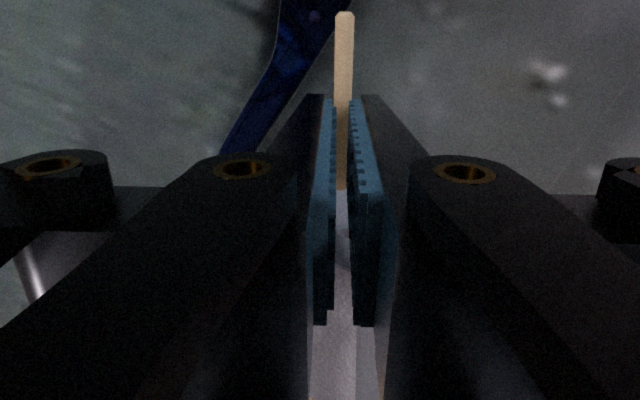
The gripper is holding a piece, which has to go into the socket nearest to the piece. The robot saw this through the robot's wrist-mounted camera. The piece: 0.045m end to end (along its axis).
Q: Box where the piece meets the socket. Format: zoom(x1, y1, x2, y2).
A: zoom(250, 100, 440, 290)
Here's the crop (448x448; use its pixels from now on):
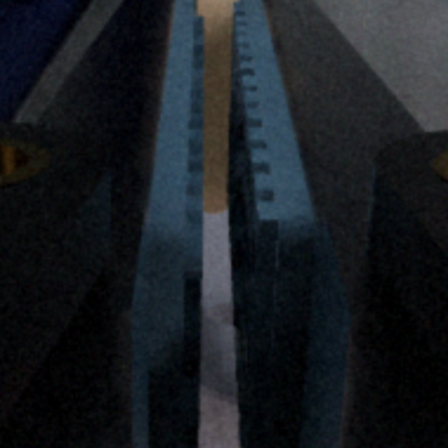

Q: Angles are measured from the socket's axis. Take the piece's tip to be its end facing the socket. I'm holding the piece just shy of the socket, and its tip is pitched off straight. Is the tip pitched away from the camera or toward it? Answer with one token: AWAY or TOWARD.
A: AWAY

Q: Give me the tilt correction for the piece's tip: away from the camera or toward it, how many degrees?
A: Toward the camera, 5°

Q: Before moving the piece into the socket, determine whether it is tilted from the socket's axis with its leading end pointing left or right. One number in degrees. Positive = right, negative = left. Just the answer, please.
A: -1

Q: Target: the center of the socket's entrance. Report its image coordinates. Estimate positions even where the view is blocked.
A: (235, 313)

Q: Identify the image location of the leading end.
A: (213, 209)

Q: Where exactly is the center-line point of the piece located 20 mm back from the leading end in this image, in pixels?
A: (217, 41)

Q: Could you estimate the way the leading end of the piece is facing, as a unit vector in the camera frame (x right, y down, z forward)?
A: [0.00, 0.90, 0.44]

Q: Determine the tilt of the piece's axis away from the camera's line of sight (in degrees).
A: 65°

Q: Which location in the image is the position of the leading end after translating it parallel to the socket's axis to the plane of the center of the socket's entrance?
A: (213, 313)

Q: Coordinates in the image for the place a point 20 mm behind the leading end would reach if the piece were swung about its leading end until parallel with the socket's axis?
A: (213, 37)
